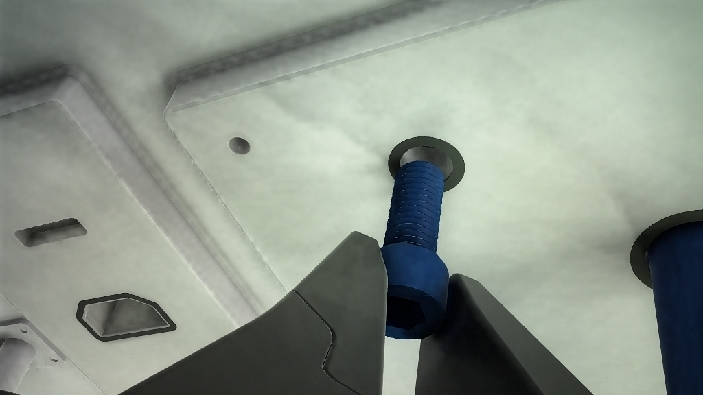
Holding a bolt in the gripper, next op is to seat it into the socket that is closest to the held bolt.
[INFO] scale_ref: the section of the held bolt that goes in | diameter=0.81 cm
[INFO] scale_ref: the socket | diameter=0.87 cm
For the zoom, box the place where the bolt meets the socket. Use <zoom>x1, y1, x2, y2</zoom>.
<zoom>260, 140, 500, 380</zoom>
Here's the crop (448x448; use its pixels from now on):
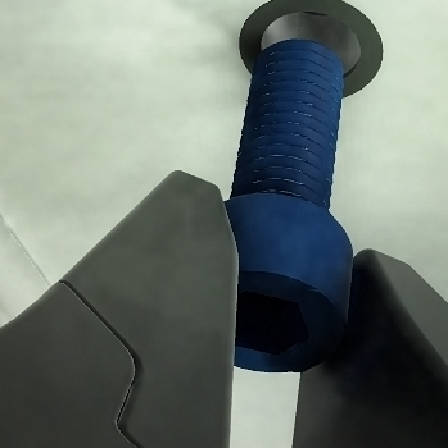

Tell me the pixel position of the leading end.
(298, 72)

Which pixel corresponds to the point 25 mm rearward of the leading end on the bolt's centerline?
(266, 290)

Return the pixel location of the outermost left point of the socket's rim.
(260, 42)

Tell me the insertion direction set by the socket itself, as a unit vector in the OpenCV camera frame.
[0.16, -0.68, 0.71]

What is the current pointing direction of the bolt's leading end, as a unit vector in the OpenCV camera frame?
[0.16, -0.69, 0.70]

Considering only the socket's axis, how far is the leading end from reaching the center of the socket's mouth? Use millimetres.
1 mm

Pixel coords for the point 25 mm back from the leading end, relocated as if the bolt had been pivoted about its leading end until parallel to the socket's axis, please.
(266, 288)

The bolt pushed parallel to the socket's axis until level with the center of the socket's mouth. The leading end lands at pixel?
(300, 61)

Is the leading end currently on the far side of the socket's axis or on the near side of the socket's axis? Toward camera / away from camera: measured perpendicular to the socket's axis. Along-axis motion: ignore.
Far side

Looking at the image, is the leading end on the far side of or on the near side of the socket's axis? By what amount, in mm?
Far side, 2 mm

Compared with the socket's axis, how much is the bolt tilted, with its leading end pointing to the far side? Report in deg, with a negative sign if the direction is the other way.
-1

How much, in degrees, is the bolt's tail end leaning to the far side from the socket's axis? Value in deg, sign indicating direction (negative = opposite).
1
